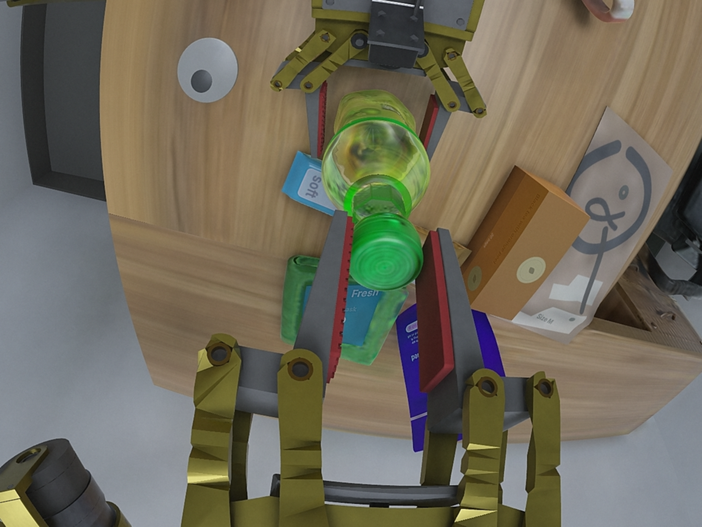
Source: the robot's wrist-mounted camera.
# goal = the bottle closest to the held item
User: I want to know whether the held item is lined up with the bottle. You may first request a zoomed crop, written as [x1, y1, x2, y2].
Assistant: [310, 130, 440, 260]
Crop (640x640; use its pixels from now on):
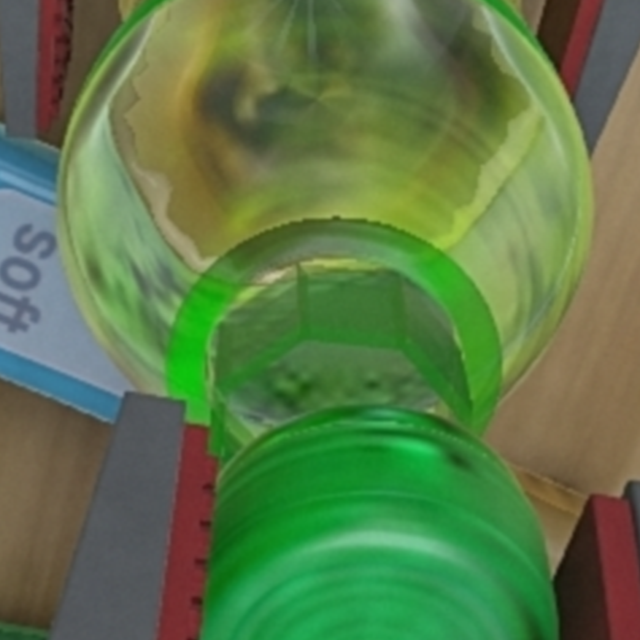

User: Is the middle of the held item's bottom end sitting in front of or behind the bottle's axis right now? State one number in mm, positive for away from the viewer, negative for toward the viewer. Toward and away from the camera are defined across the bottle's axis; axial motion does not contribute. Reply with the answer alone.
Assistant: 4

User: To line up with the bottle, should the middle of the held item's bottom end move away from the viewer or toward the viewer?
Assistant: Toward

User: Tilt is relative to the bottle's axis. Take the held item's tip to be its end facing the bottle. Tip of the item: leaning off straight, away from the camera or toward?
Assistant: Toward

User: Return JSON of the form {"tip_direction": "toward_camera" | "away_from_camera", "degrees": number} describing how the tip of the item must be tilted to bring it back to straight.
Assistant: {"tip_direction": "away_from_camera", "degrees": 5}

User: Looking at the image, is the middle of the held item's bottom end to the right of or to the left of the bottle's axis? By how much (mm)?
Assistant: Right, 2 mm
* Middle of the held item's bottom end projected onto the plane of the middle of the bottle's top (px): (361, 480)
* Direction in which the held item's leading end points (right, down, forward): [0.05, -0.67, 0.74]
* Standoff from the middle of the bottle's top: 10 mm

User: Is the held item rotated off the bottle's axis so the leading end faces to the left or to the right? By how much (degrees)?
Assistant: Right, 1°
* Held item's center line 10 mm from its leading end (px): (368, 616)
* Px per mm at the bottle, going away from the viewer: 9.8
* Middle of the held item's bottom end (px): (365, 539)
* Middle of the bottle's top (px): (338, 446)
